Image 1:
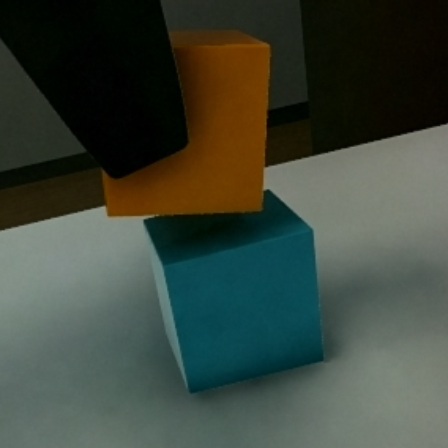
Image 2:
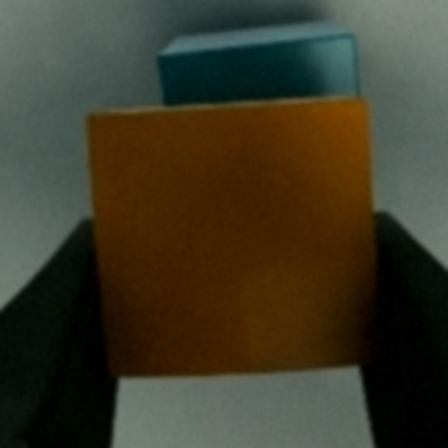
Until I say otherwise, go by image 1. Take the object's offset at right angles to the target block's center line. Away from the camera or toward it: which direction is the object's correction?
Toward the camera.

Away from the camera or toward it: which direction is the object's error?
Away from the camera.

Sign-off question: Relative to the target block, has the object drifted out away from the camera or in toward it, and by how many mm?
Out away from the camera, 5.3 mm

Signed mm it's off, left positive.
10.9 mm

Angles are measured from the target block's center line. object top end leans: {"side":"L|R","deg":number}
{"side":"R","deg":10}

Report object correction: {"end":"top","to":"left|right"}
{"end":"top","to":"left"}
